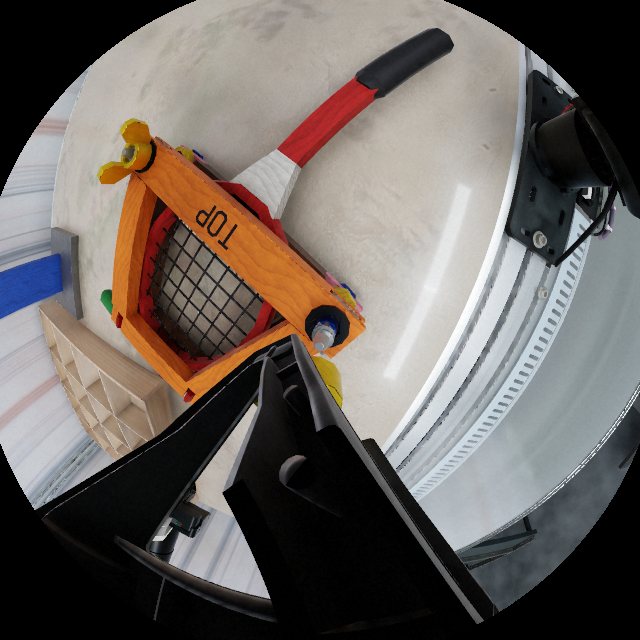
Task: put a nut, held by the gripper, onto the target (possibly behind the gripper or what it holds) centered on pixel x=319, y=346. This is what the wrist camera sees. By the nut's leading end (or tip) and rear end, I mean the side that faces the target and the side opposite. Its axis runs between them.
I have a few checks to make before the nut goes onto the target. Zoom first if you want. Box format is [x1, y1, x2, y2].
[250, 320, 350, 420]
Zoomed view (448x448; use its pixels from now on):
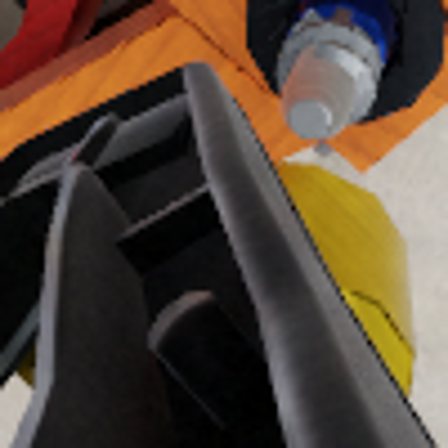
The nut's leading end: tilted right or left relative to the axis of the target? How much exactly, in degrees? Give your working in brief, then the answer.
Leading end at (277, 262)
10 mm back along its center line: (271, 342)
If it were straight, that would be at (251, 334)
The difference has a component of 21.1 px right
At about 12.68 px/mm, that's 21.1 / 12.68 = 1.7 mm
Its rear end leans asin(1.7 / 10) = 10° that way, so its leading end points left
=> left, 10°
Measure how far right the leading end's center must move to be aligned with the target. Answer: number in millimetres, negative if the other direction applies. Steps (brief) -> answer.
Leading end at (277, 262), target at (309, 120)
Gap along the axis ≈ 26.3 mm
Pushed straight on, it lands at (326, 123)
Its miss has a component of 17.0 px right
Scale that way ≈ 9.26 px/mm
Offset = 17.0 / 9.26 = 1.8 mm
=> -1.8
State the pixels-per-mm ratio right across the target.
9.2
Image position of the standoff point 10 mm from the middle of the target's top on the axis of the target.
(292, 166)
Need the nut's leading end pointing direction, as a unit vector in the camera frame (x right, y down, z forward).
[0.02, -0.43, 0.90]
